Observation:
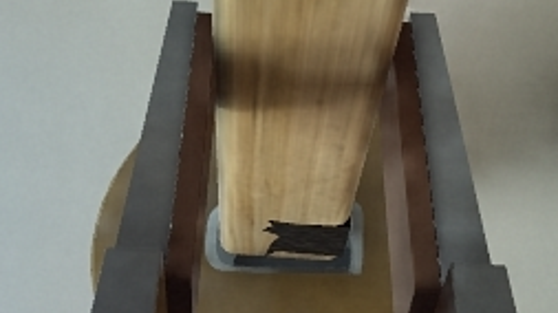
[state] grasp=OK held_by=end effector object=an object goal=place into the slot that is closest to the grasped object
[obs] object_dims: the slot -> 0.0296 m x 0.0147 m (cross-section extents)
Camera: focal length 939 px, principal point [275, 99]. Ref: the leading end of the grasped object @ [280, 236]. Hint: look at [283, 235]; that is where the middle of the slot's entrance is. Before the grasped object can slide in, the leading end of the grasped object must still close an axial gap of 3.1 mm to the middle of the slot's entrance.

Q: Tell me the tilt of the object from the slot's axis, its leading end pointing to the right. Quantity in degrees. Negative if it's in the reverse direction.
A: -7
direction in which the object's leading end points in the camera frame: [-0.04, 0.50, 0.87]
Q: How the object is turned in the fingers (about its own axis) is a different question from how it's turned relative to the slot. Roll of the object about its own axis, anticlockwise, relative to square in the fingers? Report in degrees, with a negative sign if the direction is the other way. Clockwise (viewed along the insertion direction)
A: -1
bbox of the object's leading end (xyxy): [220, 211, 340, 262]
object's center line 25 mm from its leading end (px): [286, 188]
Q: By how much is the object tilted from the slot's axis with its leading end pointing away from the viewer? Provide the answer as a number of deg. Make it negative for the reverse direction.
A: 4
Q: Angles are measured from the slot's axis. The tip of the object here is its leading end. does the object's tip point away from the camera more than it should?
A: yes
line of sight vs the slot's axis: 24°
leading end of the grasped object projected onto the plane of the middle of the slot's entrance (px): [282, 242]
